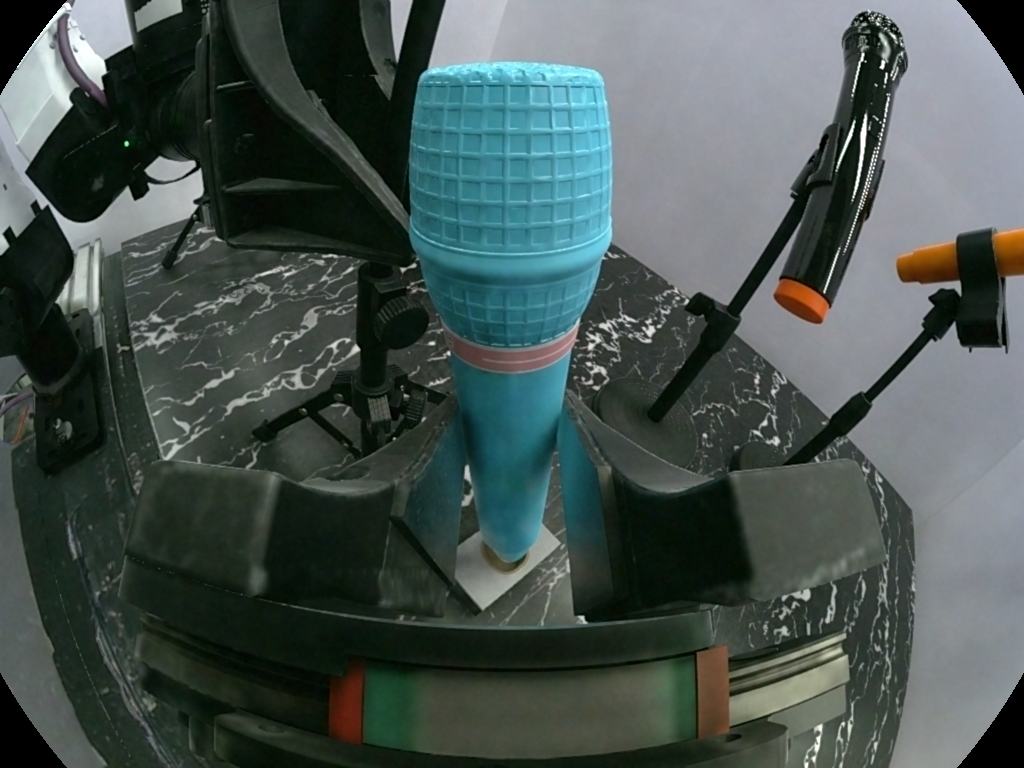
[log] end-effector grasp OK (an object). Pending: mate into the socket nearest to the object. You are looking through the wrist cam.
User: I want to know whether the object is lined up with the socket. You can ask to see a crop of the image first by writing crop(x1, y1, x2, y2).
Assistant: crop(440, 450, 600, 610)
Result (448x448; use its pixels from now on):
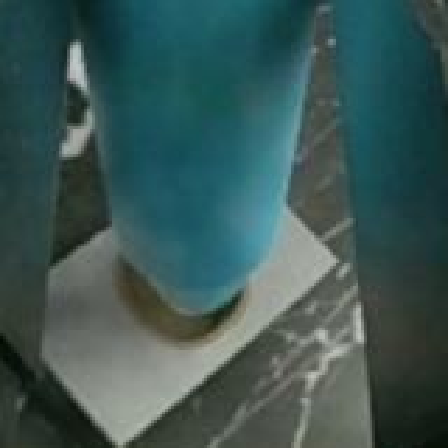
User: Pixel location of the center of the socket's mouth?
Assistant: (182, 282)
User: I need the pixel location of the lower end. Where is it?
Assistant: (196, 280)
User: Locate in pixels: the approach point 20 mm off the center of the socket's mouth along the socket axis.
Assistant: (207, 252)
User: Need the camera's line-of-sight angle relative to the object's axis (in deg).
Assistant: 20°
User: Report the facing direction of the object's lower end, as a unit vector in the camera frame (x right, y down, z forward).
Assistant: [-0.01, 0.69, 0.72]
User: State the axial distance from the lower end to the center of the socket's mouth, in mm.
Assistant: 10.0 mm
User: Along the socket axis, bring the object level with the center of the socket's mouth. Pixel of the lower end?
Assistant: (184, 294)
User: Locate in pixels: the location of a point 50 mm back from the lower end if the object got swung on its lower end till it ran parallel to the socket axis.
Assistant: (271, 190)
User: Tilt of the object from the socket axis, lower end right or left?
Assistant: right
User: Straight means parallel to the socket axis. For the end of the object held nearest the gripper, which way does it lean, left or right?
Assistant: left
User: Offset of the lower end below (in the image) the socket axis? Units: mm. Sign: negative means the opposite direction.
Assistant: 2.9
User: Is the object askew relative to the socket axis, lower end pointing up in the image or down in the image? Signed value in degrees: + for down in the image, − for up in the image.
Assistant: 1
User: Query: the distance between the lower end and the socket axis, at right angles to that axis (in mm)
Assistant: 2.9 mm
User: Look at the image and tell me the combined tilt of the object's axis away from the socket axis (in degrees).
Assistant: 16°
